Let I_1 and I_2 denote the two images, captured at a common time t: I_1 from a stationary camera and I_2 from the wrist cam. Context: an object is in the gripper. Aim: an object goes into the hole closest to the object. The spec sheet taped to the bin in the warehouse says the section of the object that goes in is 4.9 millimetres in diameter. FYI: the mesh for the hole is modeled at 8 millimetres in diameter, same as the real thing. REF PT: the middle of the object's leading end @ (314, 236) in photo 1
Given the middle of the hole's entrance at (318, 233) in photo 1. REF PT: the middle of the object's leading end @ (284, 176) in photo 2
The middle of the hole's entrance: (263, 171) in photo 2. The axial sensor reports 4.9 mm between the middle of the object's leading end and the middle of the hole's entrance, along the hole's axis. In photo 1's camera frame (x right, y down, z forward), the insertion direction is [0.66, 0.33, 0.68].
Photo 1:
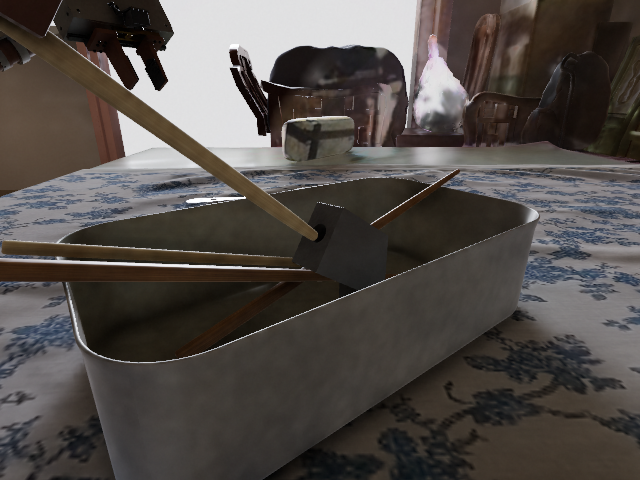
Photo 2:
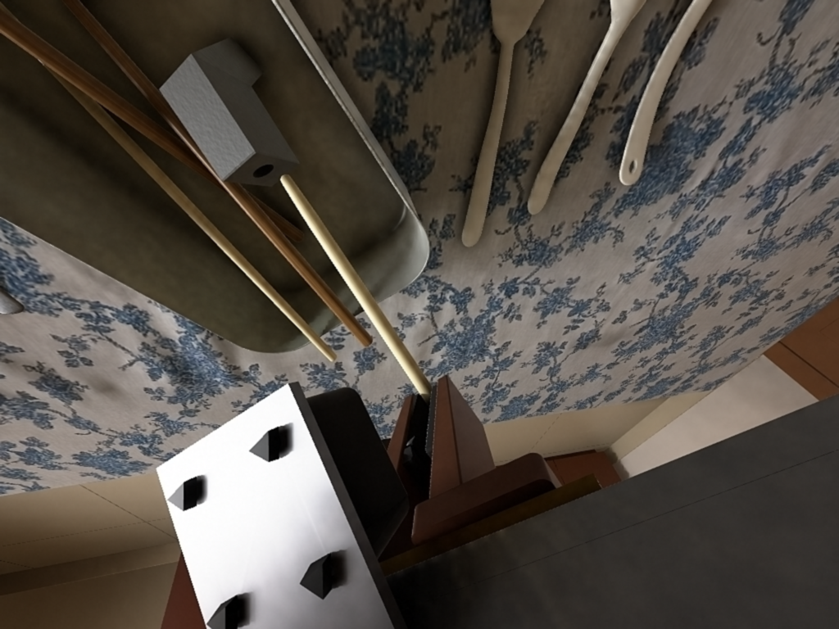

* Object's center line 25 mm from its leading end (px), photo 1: (270, 205)
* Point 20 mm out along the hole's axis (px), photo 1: (281, 213)
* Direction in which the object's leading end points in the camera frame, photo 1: [0.57, 0.41, 0.71]
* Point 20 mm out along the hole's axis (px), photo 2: (296, 220)
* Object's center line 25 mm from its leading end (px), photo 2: (323, 235)
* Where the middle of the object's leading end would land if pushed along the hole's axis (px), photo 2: (276, 164)
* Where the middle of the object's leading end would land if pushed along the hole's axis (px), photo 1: (323, 241)
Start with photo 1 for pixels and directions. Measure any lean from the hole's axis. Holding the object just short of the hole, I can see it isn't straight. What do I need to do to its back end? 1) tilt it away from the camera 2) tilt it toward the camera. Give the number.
1
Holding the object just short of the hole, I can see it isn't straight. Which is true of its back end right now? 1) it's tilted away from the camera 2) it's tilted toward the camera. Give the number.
2
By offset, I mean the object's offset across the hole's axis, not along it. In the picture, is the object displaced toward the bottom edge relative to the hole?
Yes
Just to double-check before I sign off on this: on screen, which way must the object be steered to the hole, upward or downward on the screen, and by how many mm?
Upward, 1.8 mm
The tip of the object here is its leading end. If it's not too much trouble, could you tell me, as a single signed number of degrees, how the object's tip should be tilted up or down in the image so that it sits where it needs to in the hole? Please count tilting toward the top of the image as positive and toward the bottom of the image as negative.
+6°
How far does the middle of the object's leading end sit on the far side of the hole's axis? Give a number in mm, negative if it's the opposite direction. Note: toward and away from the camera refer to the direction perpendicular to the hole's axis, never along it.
-4.7
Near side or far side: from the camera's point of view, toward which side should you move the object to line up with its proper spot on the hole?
Far side
